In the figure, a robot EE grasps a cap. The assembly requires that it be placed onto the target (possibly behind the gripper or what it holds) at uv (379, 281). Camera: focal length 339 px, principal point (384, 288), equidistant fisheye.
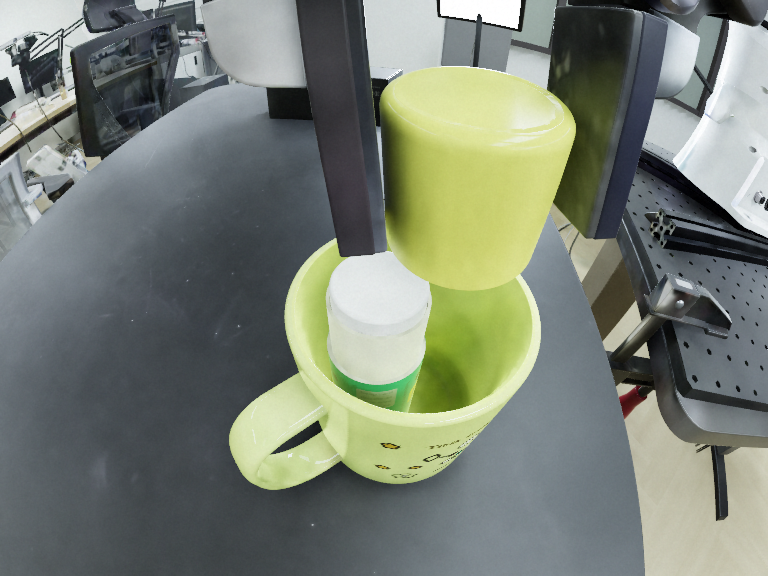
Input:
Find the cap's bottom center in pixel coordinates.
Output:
(461, 229)
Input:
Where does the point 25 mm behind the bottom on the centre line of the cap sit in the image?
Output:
(477, 118)
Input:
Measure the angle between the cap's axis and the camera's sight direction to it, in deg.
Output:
46°
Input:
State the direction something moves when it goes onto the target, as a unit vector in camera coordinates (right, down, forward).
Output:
[-0.04, 0.68, 0.73]
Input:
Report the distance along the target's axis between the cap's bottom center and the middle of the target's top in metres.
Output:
0.019 m
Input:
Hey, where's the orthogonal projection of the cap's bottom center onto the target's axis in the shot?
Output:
(382, 218)
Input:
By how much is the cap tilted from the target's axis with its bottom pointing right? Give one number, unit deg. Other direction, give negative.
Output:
4
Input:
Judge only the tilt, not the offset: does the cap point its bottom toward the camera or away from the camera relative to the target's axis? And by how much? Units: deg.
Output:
away, 8°
